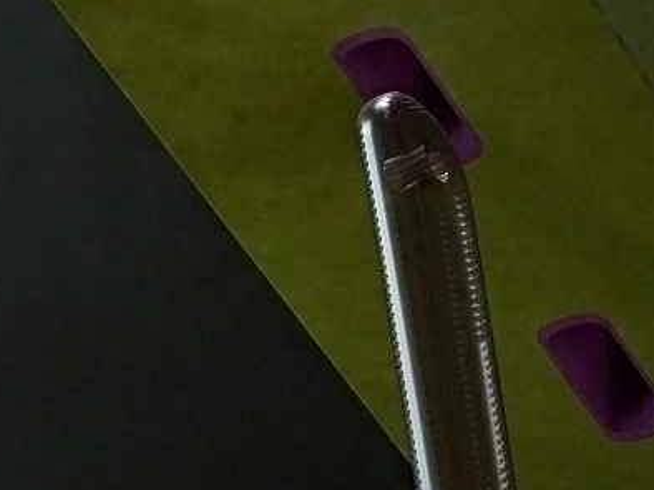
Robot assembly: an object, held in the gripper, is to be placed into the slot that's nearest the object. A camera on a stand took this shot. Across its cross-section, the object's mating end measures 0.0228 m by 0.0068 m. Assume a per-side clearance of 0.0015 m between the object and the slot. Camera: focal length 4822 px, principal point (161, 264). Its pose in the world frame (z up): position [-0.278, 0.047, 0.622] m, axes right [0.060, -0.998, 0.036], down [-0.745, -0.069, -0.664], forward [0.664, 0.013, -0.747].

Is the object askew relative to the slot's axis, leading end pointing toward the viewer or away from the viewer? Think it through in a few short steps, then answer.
Leading end at (405, 110)
50 mm back along its center line: (451, 406)
If it were straight, that would be at (395, 383)
The difference has a component of 25.8 px away from the viewer
At about 4.87 px/mm, that's 25.8 / 4.87 = 5.3 mm
Its rear end leans asin(5.3 / 50) = 6° that way, so its leading end points toward the viewer
Answer: toward
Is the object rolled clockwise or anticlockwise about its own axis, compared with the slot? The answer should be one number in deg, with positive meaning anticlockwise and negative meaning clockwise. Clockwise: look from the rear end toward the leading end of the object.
4
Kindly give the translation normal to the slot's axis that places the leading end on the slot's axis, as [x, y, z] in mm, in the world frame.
[0.0, -0.5, -0.3]
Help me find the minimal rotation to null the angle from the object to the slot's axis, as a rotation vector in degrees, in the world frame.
[0, 6, -9]
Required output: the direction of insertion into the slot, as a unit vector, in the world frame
[1.00, 0.00, 0.00]
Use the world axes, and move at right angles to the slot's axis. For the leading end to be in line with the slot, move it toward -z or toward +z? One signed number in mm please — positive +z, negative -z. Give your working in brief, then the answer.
Move to the right ≈ 0.5 mm, along [0.00, -1.00, 0.05]
Move away from the viewer ≈ 0.3 mm, along [0.00, -0.05, -1.00]
z: 0.5 × 0.05 + 0.3 × -1.0 = -0.3 mm
Answer: -0.3
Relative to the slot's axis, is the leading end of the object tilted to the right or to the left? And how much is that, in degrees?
left, 9°
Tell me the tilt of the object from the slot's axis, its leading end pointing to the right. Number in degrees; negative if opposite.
-9
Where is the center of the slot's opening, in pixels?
(408, 100)
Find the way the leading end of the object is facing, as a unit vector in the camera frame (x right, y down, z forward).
[-0.09, -0.81, 0.58]
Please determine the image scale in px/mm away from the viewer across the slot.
5.0
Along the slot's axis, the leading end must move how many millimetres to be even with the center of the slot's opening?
2.1 mm
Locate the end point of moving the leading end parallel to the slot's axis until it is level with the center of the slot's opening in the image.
(405, 99)
